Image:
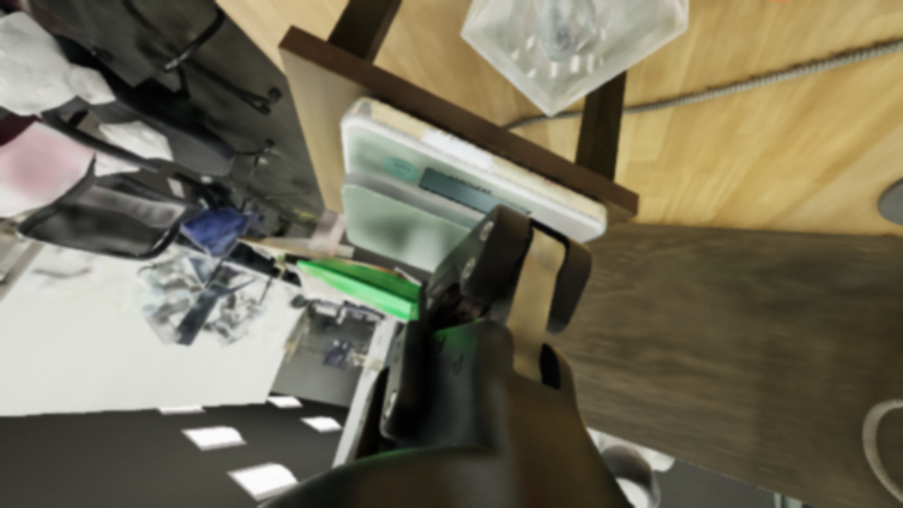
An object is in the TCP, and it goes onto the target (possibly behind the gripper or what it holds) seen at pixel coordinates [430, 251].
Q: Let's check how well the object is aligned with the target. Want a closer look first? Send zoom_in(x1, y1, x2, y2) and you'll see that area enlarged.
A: zoom_in(240, 70, 660, 490)
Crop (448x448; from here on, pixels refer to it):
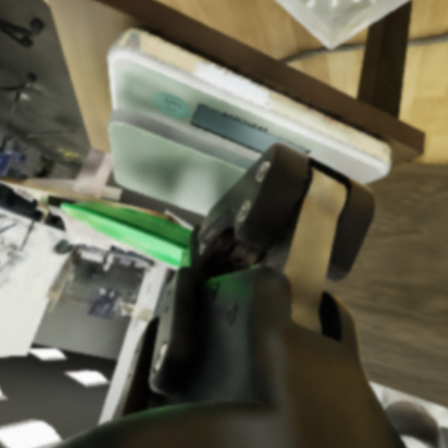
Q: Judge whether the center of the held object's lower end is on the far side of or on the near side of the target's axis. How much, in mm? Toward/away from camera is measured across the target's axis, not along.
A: Can't tell exactly from this view: probably between 21 mm to the near side and 2 mm to the near side. I'd look again from closer, or from another side.
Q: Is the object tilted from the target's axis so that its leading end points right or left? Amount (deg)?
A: right, 6 deg
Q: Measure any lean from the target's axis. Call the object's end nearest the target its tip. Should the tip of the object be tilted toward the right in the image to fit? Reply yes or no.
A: no
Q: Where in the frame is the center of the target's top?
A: (202, 193)
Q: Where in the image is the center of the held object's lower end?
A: (185, 241)
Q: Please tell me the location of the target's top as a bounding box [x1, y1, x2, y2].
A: [104, 116, 336, 232]
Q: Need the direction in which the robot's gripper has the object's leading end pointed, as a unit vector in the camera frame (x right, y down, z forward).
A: [0.37, -0.88, 0.31]
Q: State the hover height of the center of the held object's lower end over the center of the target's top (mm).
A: 43 mm
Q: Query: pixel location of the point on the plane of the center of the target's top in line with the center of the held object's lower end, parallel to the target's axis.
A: (202, 190)
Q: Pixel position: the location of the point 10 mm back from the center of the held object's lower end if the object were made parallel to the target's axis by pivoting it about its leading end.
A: (181, 254)
